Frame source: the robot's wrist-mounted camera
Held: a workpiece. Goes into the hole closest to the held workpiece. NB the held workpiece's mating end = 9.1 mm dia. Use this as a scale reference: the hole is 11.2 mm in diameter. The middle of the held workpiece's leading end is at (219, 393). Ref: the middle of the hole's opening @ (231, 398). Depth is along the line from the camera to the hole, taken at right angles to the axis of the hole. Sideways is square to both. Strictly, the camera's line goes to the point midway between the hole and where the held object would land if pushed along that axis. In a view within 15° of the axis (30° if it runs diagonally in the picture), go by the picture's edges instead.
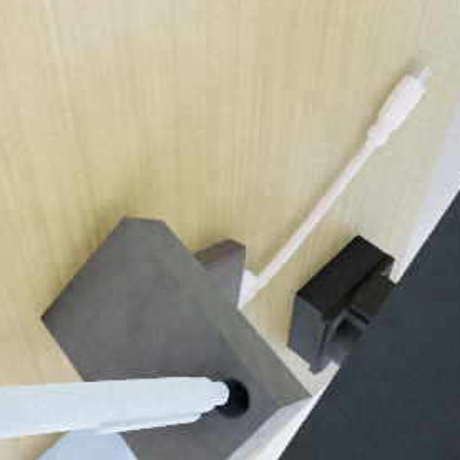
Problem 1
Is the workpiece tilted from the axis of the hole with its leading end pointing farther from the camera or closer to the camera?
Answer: Closer

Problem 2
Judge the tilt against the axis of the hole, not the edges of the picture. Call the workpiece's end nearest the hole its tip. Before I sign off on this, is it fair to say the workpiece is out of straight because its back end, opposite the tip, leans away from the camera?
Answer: Yes

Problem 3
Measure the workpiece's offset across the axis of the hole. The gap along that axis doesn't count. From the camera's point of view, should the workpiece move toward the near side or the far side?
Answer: Toward the near side.

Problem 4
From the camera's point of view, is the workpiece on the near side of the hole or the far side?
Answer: The far side.

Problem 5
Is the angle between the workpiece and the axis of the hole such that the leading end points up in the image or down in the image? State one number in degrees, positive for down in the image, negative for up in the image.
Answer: +6

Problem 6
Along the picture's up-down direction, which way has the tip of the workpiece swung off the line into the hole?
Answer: Downward

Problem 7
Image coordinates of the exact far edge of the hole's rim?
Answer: (214, 403)

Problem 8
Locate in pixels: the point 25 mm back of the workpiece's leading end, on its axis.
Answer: (166, 397)

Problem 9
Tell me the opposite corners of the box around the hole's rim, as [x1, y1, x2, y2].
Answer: [213, 378, 249, 419]

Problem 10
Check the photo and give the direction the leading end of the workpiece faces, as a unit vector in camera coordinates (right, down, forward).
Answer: [0.61, 0.15, 0.78]

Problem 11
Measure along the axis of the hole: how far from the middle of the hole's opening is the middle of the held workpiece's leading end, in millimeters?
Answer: 1.5 mm

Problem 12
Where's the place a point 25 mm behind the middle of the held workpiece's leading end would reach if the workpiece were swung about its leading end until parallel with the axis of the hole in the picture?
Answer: (173, 406)

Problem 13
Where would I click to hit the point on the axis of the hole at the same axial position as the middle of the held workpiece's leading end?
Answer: (228, 399)

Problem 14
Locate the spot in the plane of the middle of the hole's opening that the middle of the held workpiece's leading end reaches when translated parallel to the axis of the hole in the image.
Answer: (221, 392)

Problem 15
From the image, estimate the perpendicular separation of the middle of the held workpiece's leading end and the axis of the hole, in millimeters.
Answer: 3.3
